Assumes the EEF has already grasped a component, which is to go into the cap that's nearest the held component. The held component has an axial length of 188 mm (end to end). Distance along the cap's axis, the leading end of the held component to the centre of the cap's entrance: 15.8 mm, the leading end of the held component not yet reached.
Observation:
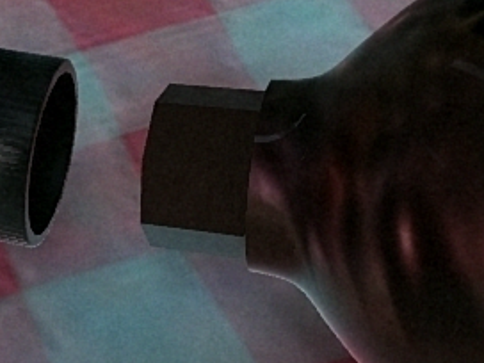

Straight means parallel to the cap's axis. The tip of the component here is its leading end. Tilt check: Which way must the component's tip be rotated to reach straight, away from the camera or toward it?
The tip must be rotated 5° toward the camera.
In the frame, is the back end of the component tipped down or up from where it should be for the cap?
up
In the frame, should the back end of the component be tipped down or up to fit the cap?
down
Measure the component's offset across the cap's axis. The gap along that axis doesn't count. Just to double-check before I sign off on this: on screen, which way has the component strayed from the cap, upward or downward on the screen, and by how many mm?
Upward, 1.2 mm
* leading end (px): [159, 164]
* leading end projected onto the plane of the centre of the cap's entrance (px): [53, 145]
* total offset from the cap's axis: 1.5 mm
